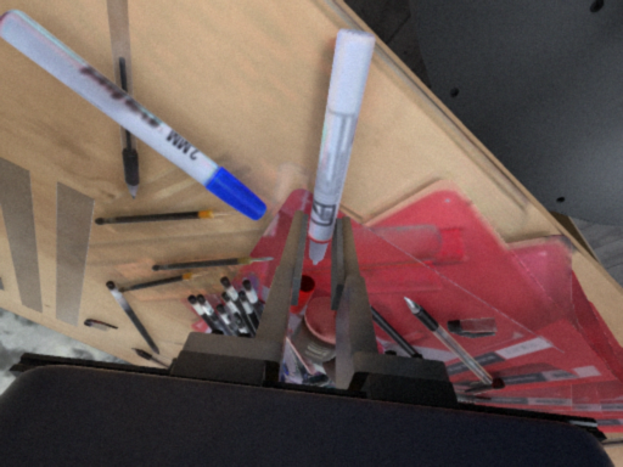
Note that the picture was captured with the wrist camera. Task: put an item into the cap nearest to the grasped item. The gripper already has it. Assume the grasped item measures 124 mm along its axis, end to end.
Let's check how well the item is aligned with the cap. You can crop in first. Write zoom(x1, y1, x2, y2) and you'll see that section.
zoom(260, 190, 390, 320)
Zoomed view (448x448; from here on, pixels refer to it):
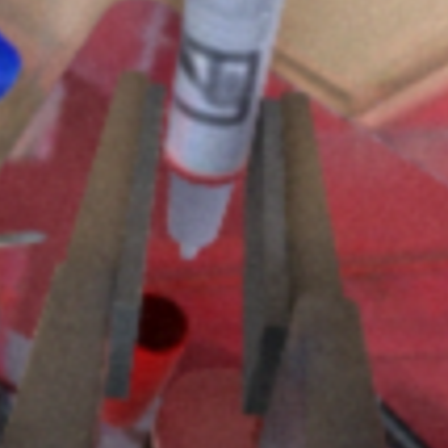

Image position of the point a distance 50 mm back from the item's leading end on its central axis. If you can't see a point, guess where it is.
[231, 34]

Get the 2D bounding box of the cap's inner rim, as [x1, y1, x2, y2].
[122, 295, 185, 350]

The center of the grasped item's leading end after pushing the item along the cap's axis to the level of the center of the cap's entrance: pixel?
[149, 342]

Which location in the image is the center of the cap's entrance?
[153, 322]

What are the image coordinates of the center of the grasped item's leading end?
[187, 255]

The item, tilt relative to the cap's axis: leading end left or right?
right

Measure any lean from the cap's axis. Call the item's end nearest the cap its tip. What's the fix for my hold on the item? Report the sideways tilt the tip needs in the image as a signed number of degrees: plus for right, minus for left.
-9°

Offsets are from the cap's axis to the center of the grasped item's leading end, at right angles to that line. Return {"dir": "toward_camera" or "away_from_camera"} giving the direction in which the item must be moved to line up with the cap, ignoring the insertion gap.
{"dir": "away_from_camera"}

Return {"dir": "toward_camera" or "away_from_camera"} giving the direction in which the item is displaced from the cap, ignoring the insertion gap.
{"dir": "toward_camera"}

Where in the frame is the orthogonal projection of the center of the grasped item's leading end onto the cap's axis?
[192, 234]

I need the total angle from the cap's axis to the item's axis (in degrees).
9°
